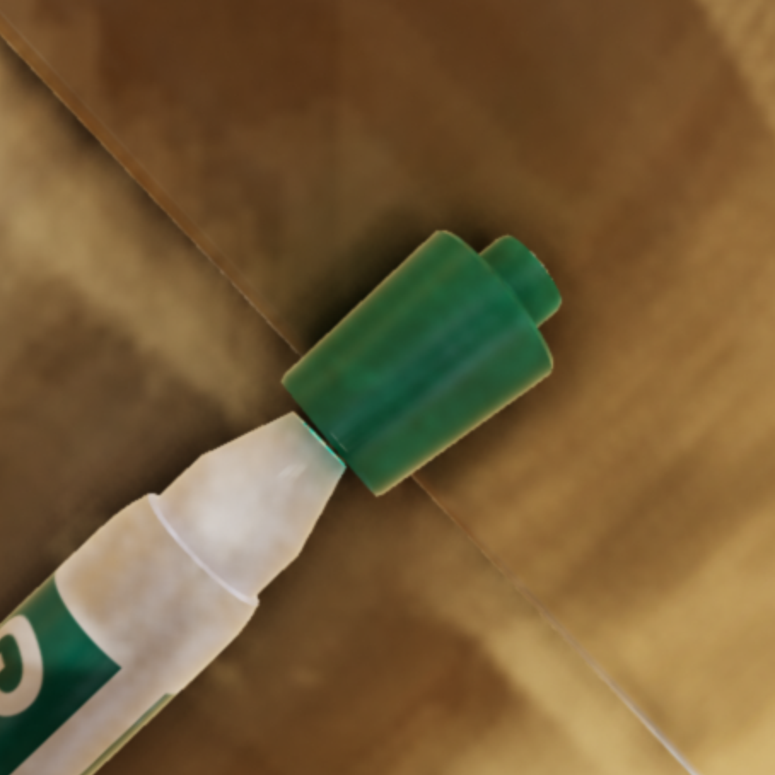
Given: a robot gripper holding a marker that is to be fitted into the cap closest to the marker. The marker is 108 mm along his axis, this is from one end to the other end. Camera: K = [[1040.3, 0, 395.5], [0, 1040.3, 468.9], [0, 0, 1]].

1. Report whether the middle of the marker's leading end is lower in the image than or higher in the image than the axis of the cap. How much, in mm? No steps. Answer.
higher, 1 mm

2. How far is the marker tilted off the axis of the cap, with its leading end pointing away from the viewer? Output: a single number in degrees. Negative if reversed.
-0.2
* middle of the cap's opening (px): [328, 438]
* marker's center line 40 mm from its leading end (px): [41, 704]
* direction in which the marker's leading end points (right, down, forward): [0.72, -0.69, 0.00]
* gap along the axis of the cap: 1 mm
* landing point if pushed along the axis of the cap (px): [325, 434]
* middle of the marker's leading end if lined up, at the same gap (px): [323, 443]
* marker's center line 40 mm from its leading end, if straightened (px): [22, 684]
